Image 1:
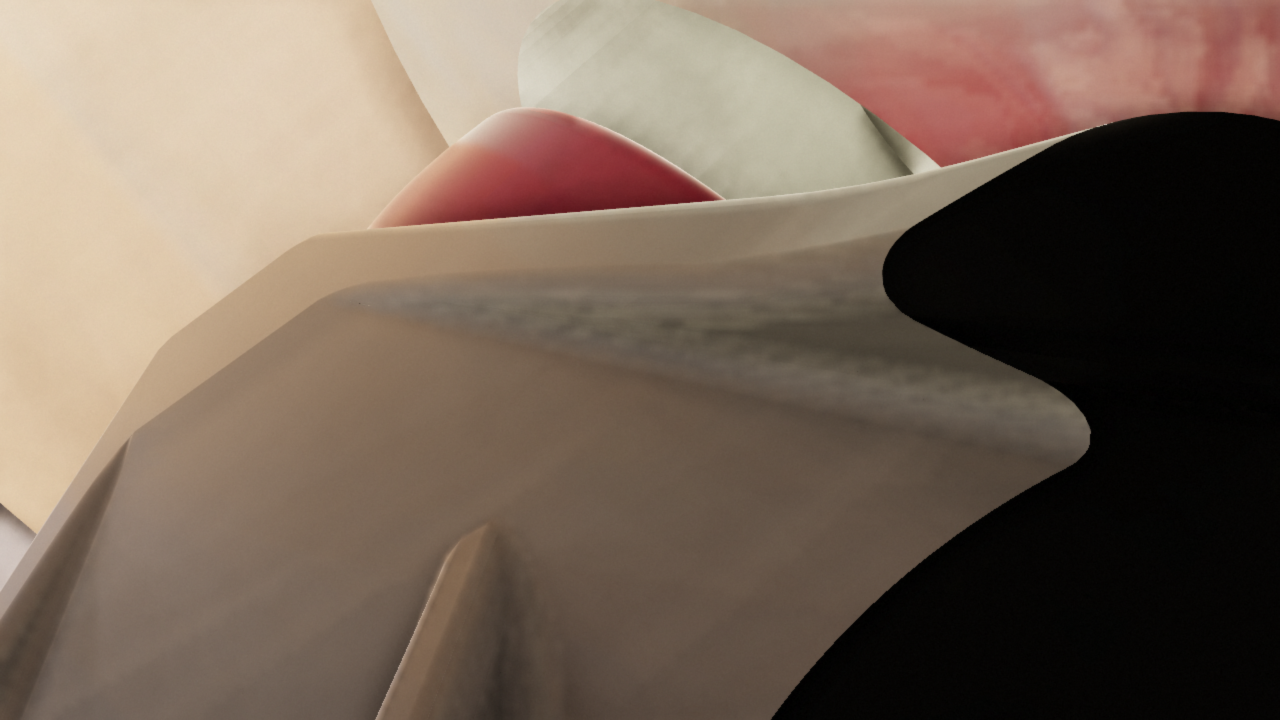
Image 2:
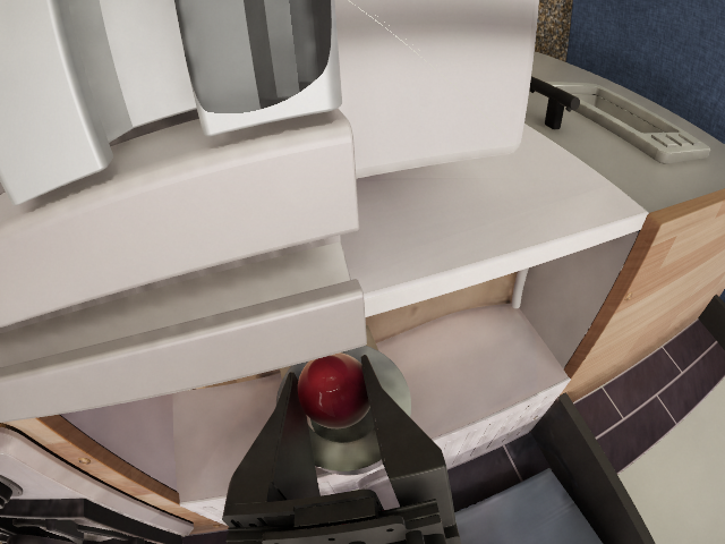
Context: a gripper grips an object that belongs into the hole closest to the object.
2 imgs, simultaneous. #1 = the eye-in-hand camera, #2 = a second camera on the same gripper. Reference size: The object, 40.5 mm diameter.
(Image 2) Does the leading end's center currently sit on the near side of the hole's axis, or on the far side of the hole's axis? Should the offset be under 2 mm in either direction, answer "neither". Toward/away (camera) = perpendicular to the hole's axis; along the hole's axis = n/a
Far side
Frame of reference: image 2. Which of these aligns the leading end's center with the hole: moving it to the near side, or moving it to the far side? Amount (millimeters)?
Near side, 5.7 mm
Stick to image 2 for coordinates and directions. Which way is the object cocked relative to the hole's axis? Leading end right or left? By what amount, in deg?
Right, 2°
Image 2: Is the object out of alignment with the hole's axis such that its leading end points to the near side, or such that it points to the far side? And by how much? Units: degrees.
0°
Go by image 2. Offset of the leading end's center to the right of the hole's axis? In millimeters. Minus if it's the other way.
-1.1
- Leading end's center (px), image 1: [737, 361]
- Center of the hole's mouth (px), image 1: [803, 350]
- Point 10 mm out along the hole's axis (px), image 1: [677, 479]
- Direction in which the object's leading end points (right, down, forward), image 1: [0.68, -0.70, 0.22]
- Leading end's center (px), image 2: [337, 394]
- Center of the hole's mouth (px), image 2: [342, 403]
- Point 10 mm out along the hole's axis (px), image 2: [341, 399]
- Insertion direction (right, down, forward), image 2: [0.03, 0.56, 0.83]
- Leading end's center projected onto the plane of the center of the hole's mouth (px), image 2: [337, 394]
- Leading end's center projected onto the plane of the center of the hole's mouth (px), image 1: [753, 345]
